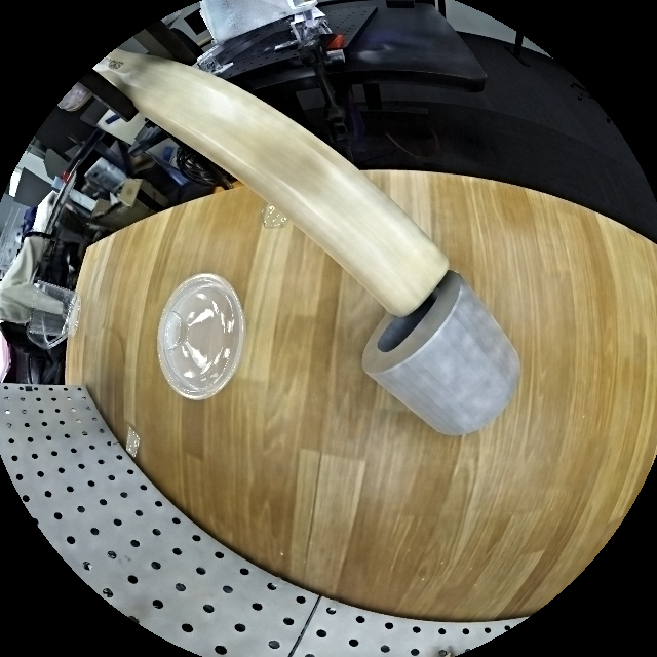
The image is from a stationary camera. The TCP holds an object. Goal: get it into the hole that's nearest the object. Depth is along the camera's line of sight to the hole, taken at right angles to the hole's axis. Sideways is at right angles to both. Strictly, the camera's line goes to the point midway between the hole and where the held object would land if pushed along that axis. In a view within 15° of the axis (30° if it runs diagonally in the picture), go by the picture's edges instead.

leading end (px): (421, 288)
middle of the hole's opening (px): (407, 318)
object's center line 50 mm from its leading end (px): (311, 184)
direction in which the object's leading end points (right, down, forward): [0.74, 0.63, 0.23]
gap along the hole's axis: 2 mm
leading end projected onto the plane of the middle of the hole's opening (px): (425, 293)
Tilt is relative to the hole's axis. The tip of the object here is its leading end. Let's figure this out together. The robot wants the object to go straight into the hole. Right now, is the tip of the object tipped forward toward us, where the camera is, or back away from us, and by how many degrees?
Back away from us, 5.1 degrees.
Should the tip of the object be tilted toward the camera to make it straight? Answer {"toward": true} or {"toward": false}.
{"toward": true}
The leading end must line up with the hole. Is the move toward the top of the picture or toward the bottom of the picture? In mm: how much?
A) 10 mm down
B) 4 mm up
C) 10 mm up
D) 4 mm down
A
